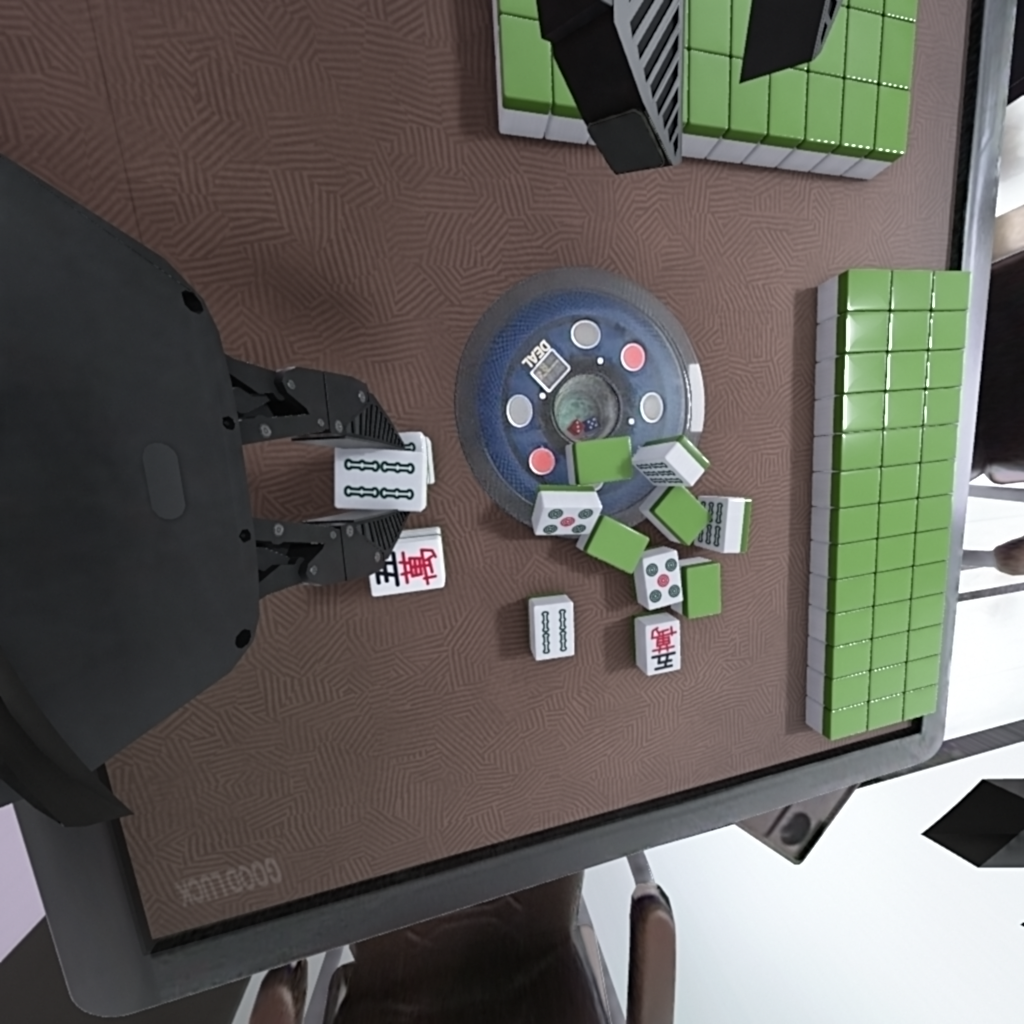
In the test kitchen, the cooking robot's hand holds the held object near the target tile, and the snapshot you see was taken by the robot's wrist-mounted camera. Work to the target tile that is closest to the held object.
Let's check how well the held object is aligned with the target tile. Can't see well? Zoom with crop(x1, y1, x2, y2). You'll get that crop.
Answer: crop(310, 380, 470, 540)
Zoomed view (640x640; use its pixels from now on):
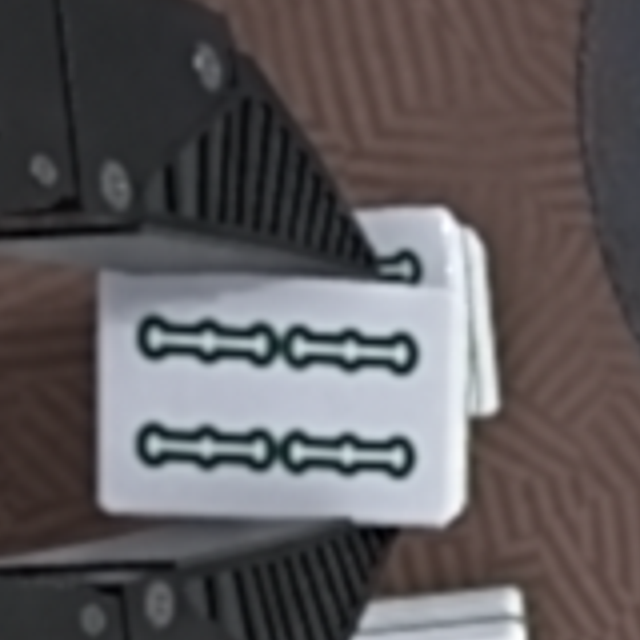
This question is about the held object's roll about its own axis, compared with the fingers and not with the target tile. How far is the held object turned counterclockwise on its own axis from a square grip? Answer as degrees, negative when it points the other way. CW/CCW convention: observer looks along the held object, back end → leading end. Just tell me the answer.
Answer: -6
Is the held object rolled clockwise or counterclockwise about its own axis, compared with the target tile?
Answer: Clockwise
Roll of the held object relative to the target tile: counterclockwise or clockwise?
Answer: Clockwise
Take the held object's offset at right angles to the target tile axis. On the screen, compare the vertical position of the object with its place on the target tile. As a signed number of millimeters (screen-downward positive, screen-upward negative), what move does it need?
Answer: -13.0 mm
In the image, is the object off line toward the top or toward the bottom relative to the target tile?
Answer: Toward the bottom
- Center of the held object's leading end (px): (316, 399)
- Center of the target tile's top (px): (305, 320)
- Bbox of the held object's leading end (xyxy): [153, 277, 474, 512]
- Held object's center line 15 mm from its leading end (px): (294, 399)
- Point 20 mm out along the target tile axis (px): (275, 312)
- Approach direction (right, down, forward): [-0.17, -0.10, 0.98]
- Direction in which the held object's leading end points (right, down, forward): [-0.17, -0.10, 0.98]
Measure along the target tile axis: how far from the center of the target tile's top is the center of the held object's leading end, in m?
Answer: Hard to tell from nearly end-on: about 0.0000 to 0.0160 m. A look from the side would settle it.
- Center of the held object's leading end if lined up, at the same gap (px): (302, 319)
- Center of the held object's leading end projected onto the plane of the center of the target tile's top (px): (319, 399)
